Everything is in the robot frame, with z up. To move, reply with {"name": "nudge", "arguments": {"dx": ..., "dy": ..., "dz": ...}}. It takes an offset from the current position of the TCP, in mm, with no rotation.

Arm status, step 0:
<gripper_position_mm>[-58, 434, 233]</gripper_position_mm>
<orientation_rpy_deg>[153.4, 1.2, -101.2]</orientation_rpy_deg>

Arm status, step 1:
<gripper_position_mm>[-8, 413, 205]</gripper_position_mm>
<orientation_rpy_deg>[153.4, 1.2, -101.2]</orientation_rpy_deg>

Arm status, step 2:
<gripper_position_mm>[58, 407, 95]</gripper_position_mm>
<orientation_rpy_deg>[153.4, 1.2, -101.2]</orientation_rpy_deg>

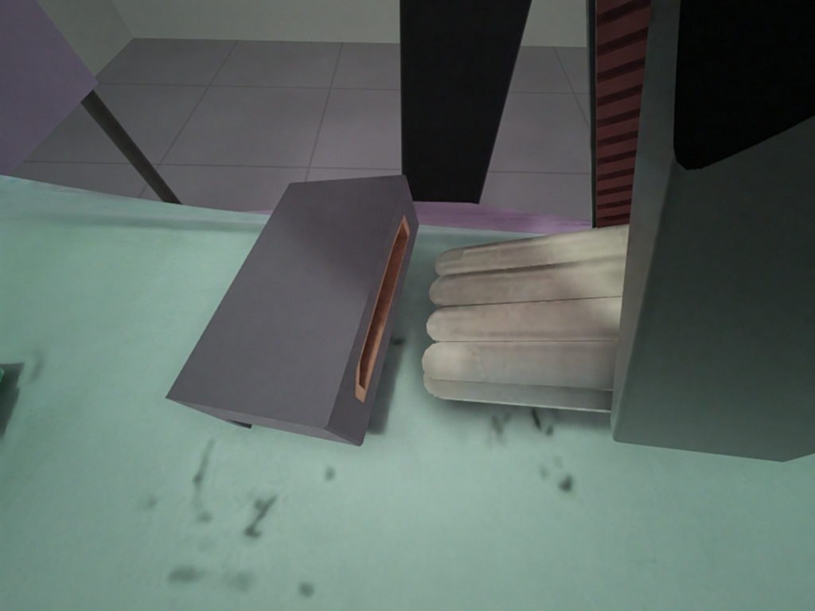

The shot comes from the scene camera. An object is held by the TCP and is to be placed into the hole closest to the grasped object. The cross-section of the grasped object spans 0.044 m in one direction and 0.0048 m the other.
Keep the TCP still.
{"name": "nudge", "arguments": {"dx": 0, "dy": 0, "dz": 0}}

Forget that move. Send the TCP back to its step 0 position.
{"name": "nudge", "arguments": {"dx": -116, "dy": 27, "dz": 138}}
